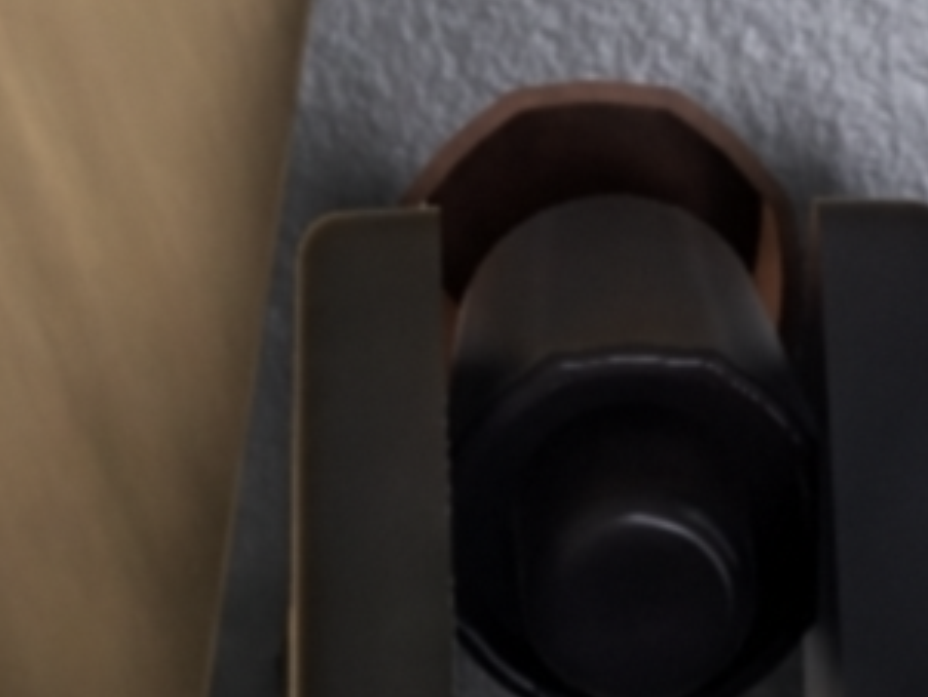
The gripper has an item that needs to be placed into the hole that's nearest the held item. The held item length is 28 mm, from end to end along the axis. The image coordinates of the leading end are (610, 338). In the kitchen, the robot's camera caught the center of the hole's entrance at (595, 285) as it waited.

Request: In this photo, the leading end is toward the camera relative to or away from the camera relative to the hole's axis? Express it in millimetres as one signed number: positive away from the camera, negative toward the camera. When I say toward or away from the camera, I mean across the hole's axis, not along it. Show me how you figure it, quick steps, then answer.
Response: Leading end at (610, 338), hole at (595, 285)
Gap along the axis ≈ 8.4 mm
Pushed straight in, it lands at (609, 293)
Its miss has a component of 8.6 px away from the camera
Scale that way ≈ 18.21 px/mm
Offset = 8.6 / 18.21 = 0.5 mm
Final answer: +0.5
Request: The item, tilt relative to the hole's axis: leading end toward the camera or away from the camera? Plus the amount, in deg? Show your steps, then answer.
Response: If it were straight, the item would be seen about 16° from end-on
It's seen about 23° from end-on
Its rear end leans 23 - 16 = 7° away from the camera, so its leading end points toward the camera
Final answer: Toward, 7°
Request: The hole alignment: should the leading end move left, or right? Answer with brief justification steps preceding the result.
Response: Leading end at (610, 338), hole at (595, 285)
Gap along the axis ≈ 8.4 mm
Pushed straight in, it lands at (609, 293)
Its miss has a component of 13.9 px right
Scale that way ≈ 18.55 px/mm
Offset = 13.9 / 18.55 = 0.7 mm
Final answer: Left
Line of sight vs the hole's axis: 15°
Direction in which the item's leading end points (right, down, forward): [-0.06, -0.19, 0.98]
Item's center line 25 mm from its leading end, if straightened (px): (615, 507)
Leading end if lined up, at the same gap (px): (595, 330)
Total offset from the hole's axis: 0.9 mm
